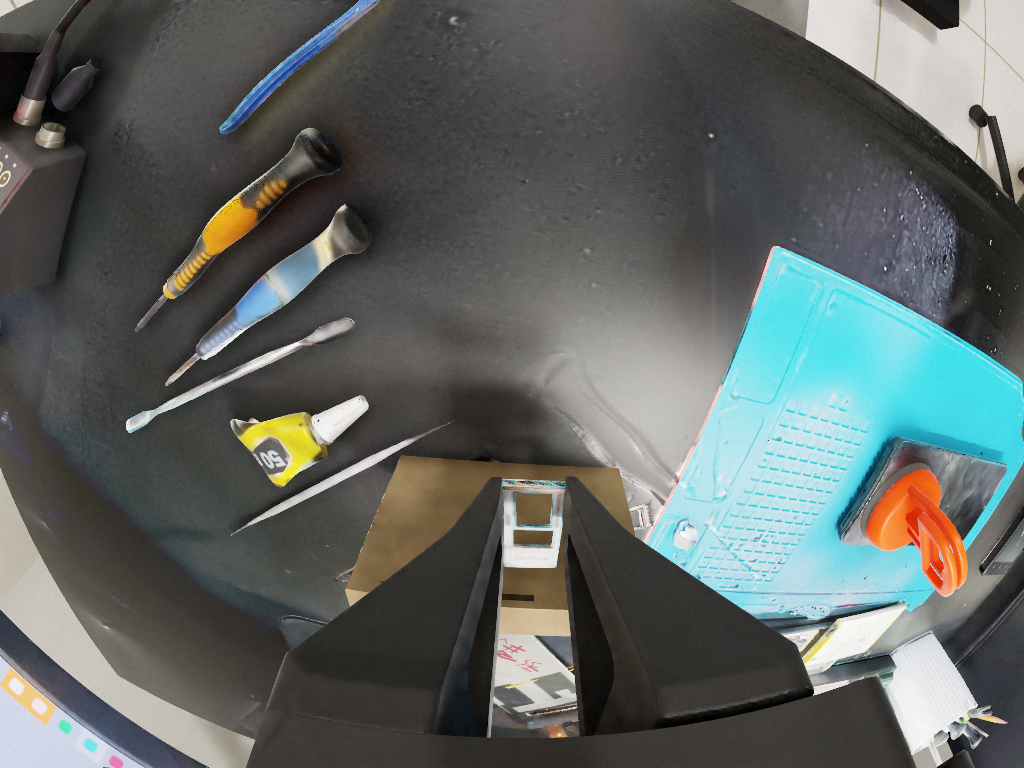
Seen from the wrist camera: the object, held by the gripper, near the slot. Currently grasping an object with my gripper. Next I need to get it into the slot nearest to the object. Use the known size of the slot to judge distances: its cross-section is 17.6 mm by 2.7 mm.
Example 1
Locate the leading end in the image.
[529, 566]
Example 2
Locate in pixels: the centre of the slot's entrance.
[507, 596]
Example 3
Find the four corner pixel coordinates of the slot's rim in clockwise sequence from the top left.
[480, 591], [534, 595], [534, 601], [479, 598]
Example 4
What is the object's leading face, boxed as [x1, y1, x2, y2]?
[503, 563, 555, 568]
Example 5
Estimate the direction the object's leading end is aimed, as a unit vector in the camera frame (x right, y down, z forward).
[-0.02, 0.82, 0.57]
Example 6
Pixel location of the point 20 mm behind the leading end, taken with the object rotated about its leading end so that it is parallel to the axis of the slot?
[534, 518]
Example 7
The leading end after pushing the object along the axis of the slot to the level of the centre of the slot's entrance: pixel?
[526, 599]
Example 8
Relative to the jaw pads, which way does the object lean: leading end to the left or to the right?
Left
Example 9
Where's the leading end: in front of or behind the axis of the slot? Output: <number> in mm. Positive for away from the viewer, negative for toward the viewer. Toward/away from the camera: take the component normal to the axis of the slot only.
-1
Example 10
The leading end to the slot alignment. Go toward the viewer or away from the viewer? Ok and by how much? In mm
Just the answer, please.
1 mm away
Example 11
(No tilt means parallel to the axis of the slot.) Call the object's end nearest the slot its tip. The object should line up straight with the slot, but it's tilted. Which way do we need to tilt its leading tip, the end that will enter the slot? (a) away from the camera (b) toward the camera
b
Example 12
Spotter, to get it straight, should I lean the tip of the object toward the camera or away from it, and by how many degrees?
Toward the camera, 9.2°
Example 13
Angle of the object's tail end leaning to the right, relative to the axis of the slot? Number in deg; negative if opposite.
-0.6
